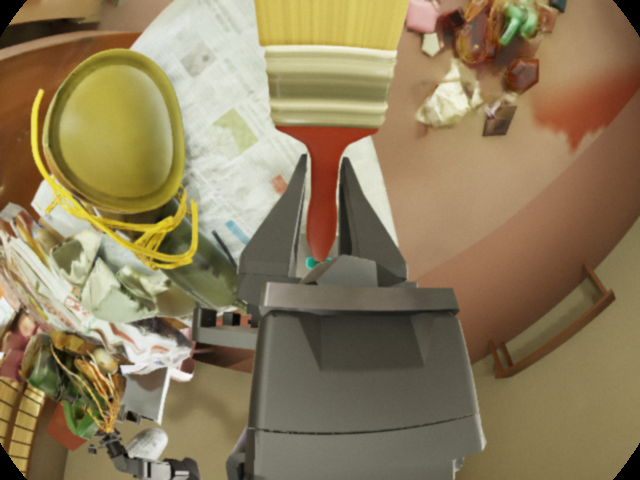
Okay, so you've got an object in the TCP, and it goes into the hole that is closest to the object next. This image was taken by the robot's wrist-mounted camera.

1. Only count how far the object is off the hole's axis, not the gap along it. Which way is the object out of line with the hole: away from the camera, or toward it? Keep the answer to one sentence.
It is out of line toward the camera.

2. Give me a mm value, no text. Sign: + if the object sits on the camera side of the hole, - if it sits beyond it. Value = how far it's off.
2

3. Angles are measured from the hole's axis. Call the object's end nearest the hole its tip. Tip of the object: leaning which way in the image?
Right

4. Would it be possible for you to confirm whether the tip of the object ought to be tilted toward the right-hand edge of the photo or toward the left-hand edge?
It ought to be tilted toward the left-hand edge.

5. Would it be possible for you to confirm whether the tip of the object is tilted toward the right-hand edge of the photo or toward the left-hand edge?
It is tilted toward the right-hand edge.
